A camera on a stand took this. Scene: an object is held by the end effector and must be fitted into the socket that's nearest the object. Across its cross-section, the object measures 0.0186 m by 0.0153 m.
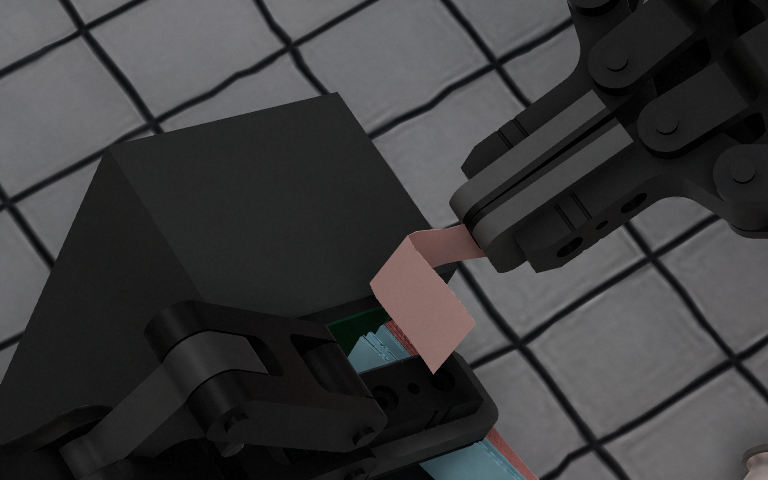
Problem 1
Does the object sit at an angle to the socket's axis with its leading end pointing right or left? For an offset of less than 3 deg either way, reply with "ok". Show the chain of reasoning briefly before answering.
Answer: Leading end at (369, 344)
30 mm back along its center line: (457, 440)
If it were straight, that would be at (439, 449)
The difference has a component of 20.6 px right
At about 4.47 px/mm, that's 20.6 / 4.47 = 4.6 mm
Its tail end leans asin(4.6 / 30) = 9° that way, so its leading end points left
=> Left

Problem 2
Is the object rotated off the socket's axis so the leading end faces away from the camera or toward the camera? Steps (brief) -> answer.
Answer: If it were straight, the object would be seen about 69° from end-on
It's seen about 76° from end-on
Its tail end leans 76 - 69 = 7° away from the camera, so its leading end points toward the camera
=> Toward

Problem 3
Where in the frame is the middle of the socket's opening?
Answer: (340, 346)

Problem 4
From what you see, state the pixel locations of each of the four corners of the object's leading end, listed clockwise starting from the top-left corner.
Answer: (361, 334), (406, 308), (377, 353), (333, 380)

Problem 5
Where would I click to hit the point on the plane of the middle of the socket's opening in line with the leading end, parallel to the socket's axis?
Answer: (362, 334)

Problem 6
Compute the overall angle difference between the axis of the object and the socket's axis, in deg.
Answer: 11
